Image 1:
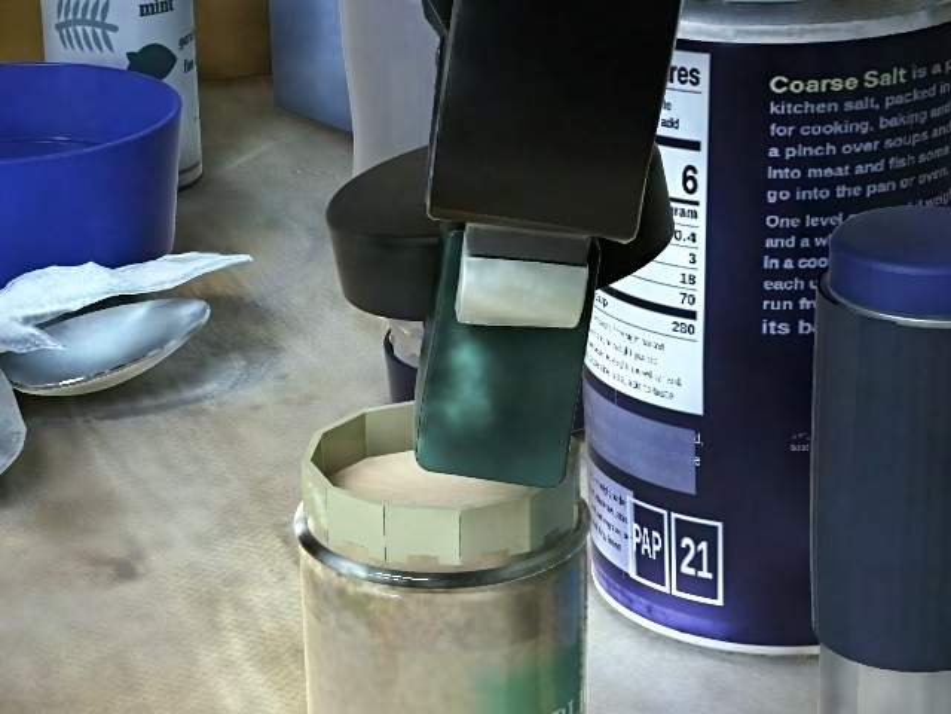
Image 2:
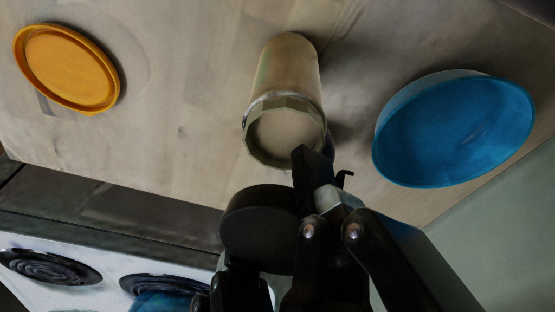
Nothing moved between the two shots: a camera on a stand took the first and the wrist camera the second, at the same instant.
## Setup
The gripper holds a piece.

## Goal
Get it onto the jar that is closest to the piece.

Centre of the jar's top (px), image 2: (283, 142)
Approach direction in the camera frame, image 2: [0.06, -0.69, 0.72]
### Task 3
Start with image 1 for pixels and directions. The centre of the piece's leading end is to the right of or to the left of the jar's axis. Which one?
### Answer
Right
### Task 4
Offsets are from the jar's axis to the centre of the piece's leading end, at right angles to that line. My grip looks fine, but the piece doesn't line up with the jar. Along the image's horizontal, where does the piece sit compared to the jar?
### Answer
To the right of it.
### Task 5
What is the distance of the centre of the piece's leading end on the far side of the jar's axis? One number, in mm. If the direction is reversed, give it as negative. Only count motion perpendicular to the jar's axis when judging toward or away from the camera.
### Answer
-14.7
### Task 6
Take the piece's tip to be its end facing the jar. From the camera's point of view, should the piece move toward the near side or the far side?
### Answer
Toward the far side.
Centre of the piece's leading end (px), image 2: (277, 221)
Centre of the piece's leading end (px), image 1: (508, 258)
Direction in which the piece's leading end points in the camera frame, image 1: [0.19, 0.91, 0.37]
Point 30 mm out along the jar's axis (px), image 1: (437, 273)
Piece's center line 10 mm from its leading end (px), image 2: (273, 239)
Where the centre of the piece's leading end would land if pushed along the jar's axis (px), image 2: (281, 165)
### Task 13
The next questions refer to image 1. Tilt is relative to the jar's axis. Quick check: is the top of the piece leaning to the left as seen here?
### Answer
Yes.
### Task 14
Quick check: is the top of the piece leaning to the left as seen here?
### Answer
Yes.
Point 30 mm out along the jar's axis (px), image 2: (280, 185)
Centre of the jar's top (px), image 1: (441, 451)
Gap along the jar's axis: 37.5 mm
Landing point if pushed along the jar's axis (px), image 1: (510, 489)
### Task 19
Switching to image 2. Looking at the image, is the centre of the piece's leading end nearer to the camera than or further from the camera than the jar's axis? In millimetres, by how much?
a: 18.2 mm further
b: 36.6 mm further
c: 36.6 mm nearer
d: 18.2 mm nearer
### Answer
a
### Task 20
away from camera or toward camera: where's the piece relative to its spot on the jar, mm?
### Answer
away from camera, 18.2 mm
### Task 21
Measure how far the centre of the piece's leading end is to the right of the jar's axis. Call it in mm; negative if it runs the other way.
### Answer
-0.2
